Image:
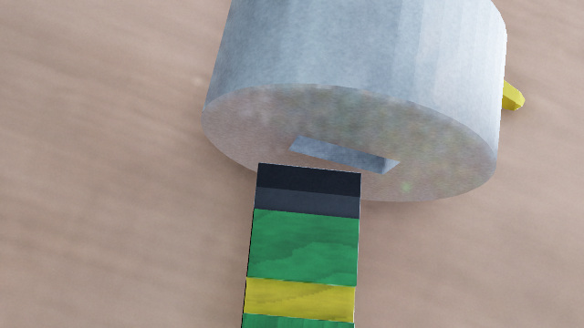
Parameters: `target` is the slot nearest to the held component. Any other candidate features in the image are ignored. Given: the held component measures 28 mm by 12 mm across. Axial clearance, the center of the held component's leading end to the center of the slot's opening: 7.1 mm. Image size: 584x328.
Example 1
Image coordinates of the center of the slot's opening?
(342, 155)

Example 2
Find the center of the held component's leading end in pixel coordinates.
(307, 173)

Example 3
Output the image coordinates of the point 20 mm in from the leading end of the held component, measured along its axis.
(302, 244)

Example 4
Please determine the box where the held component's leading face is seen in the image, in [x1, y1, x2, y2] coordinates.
[257, 161, 361, 185]

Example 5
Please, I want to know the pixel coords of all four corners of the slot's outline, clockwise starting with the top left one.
(298, 134), (400, 161), (383, 174), (288, 149)

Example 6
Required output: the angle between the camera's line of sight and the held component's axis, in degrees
71

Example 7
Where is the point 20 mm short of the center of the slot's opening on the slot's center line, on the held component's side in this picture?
(331, 224)

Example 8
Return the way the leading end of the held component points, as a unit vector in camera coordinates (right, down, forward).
[0.08, -0.94, 0.33]

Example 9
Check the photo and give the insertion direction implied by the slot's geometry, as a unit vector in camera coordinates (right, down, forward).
[0.19, -0.93, 0.32]

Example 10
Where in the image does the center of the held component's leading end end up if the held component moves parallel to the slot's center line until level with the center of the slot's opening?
(312, 150)

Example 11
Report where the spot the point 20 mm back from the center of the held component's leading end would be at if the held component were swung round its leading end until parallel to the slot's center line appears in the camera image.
(294, 243)

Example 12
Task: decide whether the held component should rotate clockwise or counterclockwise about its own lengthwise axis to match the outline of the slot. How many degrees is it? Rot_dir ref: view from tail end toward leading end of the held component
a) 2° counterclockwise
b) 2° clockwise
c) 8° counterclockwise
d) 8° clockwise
d

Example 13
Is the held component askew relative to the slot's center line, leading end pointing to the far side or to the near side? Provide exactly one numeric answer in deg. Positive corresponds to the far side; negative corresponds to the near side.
0

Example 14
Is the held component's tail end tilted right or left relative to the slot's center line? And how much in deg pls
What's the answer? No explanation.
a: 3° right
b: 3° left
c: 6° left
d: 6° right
d

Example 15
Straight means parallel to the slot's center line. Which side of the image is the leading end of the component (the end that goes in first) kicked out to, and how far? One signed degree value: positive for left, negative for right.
6°

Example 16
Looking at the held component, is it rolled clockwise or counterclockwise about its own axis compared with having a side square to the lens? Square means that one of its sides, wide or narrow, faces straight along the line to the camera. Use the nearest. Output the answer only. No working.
Clockwise
